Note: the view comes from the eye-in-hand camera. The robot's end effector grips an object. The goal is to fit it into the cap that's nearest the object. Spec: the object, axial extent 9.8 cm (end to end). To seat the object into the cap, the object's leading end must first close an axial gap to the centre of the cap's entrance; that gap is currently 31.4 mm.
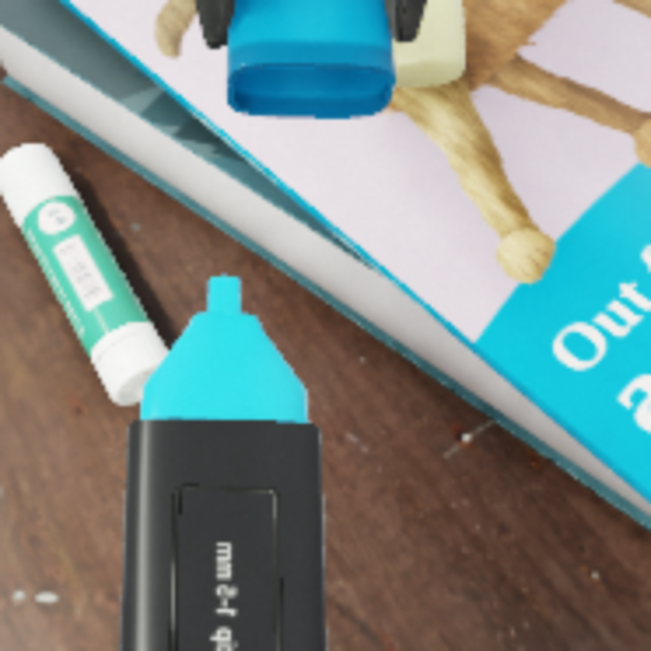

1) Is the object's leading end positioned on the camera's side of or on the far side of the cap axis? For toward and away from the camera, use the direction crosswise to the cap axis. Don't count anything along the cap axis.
far side
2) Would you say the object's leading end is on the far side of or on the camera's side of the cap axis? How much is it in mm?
far side, 3 mm
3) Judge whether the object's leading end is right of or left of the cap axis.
left
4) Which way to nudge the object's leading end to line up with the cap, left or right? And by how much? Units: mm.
right, 14 mm
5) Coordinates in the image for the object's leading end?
[224, 275]
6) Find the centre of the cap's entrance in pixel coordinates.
[310, 91]
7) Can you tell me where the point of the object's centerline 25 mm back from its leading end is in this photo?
[223, 432]
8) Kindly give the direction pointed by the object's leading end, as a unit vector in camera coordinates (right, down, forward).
[0.01, -0.92, 0.40]
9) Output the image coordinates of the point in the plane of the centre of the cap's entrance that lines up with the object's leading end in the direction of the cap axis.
[222, 106]
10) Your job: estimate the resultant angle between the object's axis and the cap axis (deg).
1.0°
